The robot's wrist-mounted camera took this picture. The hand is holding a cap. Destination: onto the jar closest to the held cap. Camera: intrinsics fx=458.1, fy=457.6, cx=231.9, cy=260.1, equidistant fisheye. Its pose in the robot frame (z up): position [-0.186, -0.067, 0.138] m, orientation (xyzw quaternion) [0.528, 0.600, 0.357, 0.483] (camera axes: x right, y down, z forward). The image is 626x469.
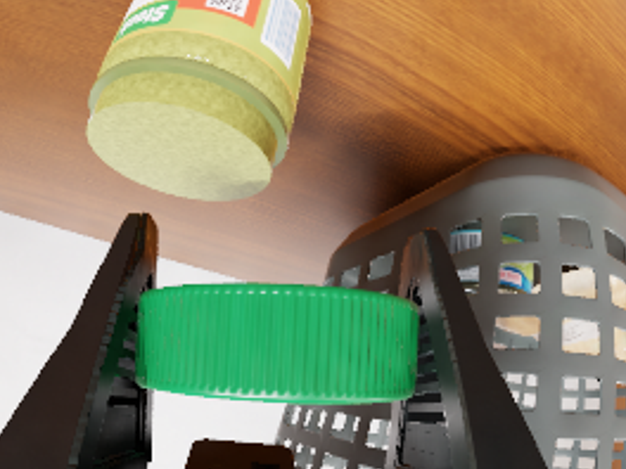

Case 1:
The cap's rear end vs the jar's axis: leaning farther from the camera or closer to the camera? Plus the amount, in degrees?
3° farther
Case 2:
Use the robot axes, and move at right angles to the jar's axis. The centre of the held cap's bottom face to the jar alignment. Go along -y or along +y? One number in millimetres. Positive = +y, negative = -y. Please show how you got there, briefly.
Move right ≈ -35.7 mm, along [0.13, 0.99, 0.00]
Move farther from the camera ≈ 19.5 mm, along [0.99, -0.13, 0.00]
y: -35.7 × 0.99 + 19.5 × -0.13 = -37.9 mm
So: -37.9
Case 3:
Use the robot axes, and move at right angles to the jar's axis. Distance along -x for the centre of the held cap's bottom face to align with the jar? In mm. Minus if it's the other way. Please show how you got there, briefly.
Move right ≈ -35.7 mm, along [0.13, 0.99, 0.00]
Move farther from the camera ≈ 19.5 mm, along [0.99, -0.13, 0.00]
x: -35.7 × 0.13 + 19.5 × 0.99 = 14.7 mm
So: -14.7
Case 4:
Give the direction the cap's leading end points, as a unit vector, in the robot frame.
[-0.06, -0.14, -0.99]
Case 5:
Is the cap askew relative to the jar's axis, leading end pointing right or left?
left
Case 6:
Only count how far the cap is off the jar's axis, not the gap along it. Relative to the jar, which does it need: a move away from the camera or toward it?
away
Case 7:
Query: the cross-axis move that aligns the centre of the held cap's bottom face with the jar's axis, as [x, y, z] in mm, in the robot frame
[14.8, -37.9, 0.0]
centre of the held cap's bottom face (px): [278, 307]
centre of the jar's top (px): [176, 159]
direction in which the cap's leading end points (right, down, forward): [0.06, -0.97, 0.22]
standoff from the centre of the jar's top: 42.0 mm
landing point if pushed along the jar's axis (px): [304, 156]
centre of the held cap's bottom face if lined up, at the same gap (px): [140, 290]
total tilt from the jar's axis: 9°
